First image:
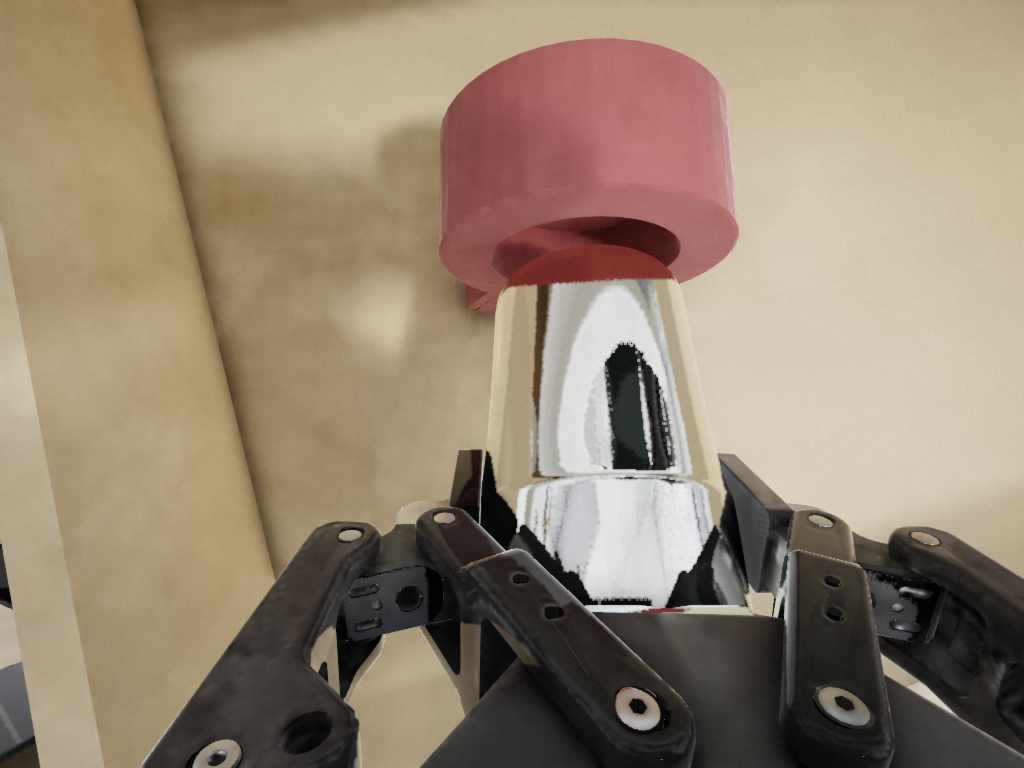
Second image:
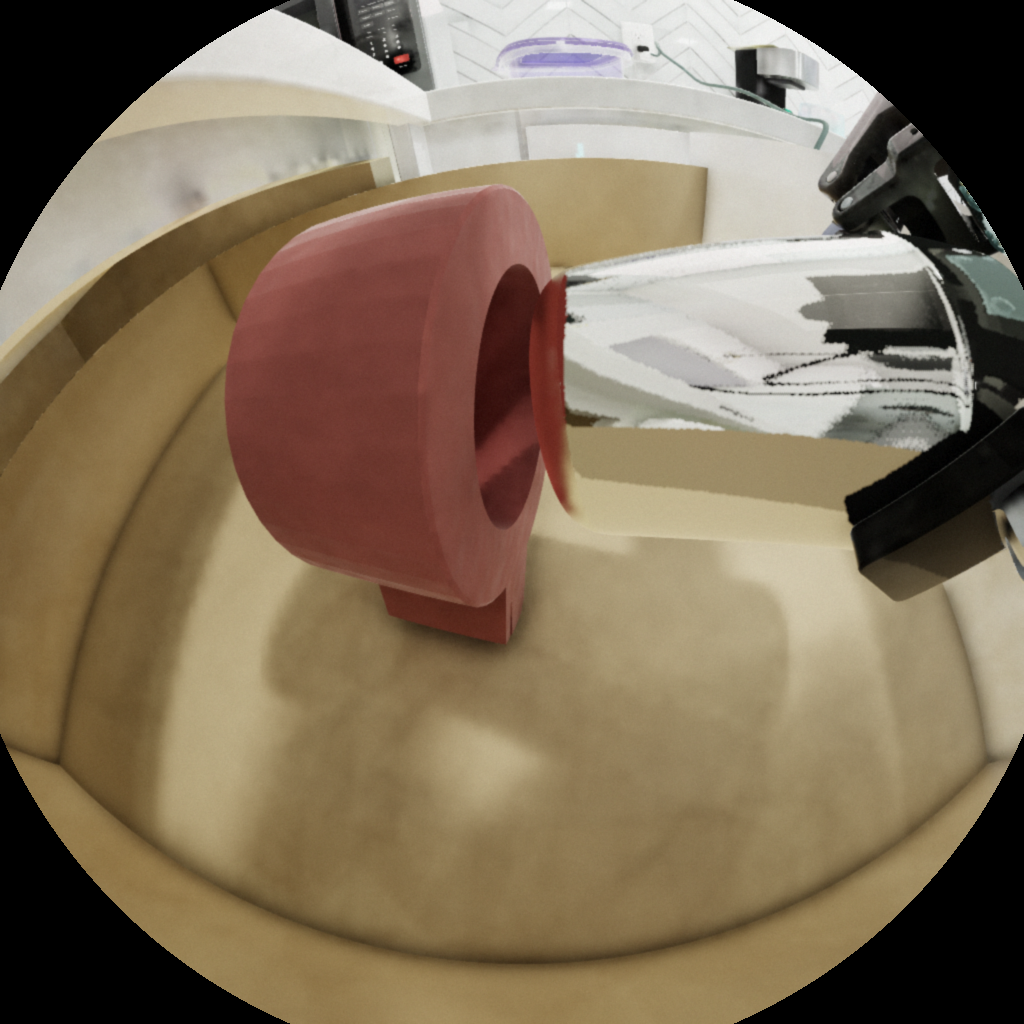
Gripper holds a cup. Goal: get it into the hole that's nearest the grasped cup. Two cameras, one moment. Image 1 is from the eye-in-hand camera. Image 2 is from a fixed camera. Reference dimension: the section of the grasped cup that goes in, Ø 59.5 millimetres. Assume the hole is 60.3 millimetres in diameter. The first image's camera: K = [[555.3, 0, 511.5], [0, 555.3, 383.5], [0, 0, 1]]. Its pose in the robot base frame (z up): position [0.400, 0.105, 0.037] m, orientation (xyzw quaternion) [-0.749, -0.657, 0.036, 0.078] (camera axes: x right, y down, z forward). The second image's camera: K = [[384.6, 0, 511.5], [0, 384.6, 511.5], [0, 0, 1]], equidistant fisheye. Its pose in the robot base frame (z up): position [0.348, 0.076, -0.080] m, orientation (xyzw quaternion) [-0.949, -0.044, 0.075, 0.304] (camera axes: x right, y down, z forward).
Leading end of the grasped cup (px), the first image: (586, 294)
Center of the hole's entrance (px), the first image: (584, 259)
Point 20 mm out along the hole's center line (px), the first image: (586, 318)
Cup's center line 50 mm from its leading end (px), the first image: (596, 442)
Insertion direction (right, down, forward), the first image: [-0.01, -0.99, 0.16]
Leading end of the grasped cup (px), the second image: (574, 402)
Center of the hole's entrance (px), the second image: (522, 397)
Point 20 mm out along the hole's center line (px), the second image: (610, 405)
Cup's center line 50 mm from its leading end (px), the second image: (801, 390)
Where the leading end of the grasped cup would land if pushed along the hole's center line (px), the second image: (522, 397)
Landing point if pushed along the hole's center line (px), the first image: (584, 259)
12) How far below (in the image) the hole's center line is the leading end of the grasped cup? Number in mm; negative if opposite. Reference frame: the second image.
+0.1
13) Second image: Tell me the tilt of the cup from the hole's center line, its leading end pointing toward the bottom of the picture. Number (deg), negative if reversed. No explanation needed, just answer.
+11
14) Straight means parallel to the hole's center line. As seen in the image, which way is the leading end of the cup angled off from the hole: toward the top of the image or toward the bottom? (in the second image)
bottom
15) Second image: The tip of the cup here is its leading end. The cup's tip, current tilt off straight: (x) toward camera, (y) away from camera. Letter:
y
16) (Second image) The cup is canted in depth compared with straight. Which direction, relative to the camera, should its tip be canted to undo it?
Toward the camera
